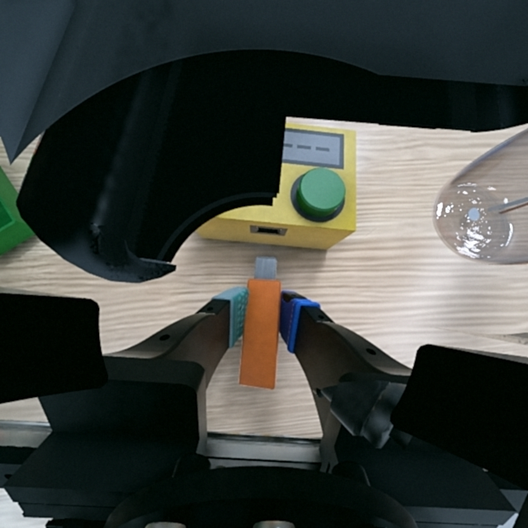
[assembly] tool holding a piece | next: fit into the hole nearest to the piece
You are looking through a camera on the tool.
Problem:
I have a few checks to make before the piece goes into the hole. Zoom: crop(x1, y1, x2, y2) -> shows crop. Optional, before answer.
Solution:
crop(210, 210, 370, 370)
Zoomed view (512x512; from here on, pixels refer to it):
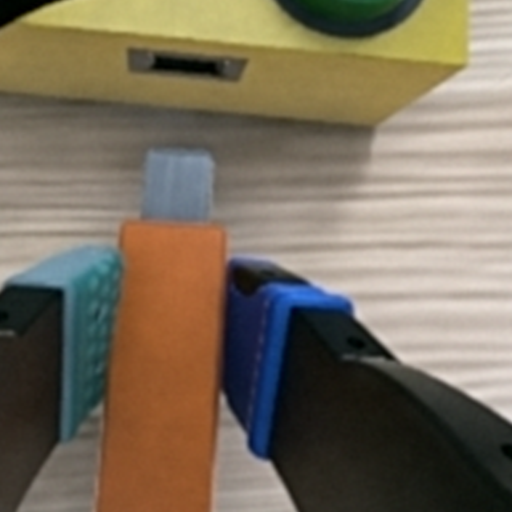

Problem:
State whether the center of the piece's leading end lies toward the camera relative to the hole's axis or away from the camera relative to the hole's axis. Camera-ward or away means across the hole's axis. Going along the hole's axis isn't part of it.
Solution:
Toward

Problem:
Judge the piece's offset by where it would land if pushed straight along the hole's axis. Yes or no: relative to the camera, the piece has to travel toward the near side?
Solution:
No

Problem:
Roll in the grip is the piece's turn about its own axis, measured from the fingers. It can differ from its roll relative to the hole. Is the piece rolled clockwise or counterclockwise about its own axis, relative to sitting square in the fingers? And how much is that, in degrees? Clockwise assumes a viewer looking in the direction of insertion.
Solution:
Counterclockwise, 10°

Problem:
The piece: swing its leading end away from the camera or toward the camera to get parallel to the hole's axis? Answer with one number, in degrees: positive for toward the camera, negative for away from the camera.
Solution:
0

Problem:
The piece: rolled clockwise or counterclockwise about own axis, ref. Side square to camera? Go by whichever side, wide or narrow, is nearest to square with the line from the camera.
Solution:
Counterclockwise

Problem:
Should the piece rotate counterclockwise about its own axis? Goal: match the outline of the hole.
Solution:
No
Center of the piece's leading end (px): (180, 151)
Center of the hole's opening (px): (185, 65)
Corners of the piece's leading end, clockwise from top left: (146, 147), (212, 150), (214, 156), (151, 153)
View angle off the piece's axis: 78°
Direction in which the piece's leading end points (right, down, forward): [0.07, -0.98, 0.18]
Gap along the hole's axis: 19 mm
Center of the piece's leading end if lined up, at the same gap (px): (178, 156)
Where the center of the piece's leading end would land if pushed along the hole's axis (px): (188, 58)
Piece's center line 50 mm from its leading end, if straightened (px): (158, 425)
